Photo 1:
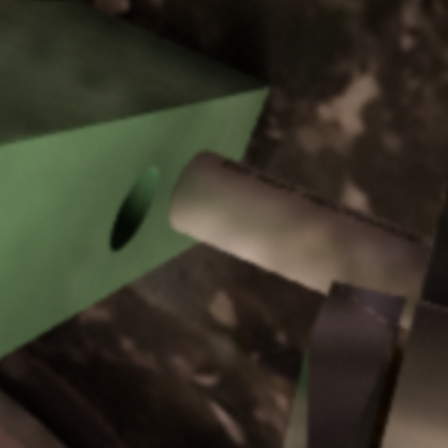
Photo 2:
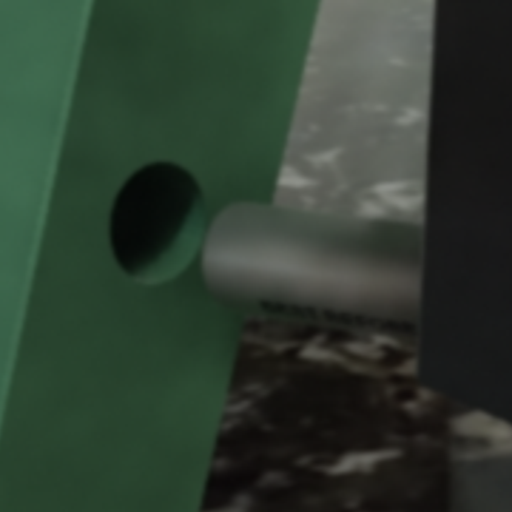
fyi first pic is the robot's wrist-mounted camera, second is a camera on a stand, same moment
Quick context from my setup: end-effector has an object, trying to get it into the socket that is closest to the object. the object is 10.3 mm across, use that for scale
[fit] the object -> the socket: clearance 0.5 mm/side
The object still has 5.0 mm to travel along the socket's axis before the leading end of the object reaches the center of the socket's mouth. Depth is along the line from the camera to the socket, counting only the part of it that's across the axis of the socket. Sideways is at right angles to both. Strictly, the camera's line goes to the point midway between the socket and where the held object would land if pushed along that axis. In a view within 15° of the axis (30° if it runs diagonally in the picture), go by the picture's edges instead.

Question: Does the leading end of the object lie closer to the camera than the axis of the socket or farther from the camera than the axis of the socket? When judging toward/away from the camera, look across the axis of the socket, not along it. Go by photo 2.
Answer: Farther

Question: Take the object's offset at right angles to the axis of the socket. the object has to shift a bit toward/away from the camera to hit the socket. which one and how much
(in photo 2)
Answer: toward, 5 mm

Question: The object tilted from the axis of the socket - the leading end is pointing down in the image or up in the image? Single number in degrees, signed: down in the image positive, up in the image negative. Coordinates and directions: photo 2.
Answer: 7.9

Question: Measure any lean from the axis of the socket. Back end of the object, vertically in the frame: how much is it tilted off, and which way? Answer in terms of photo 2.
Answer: 7.9°, up

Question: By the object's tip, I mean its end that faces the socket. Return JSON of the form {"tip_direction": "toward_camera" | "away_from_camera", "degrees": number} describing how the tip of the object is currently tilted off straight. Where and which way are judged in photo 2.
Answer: {"tip_direction": "toward_camera", "degrees": 4.5}

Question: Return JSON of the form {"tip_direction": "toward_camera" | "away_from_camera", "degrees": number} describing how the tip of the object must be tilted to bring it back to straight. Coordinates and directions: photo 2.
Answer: {"tip_direction": "away_from_camera", "degrees": 4.5}

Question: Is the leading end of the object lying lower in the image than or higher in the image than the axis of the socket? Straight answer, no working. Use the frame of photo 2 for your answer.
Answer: Lower

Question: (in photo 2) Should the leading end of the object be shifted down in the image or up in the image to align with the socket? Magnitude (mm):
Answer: Up, 1 mm
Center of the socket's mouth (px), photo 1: (135, 209)
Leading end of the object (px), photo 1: (188, 187)
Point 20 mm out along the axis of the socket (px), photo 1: (278, 278)
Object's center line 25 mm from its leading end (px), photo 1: (370, 263)
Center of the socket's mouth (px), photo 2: (159, 223)
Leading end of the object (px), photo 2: (233, 256)
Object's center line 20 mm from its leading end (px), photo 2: (414, 282)
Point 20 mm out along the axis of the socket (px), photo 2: (320, 275)
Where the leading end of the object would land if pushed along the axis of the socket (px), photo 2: (195, 244)
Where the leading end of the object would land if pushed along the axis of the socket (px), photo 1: (153, 171)
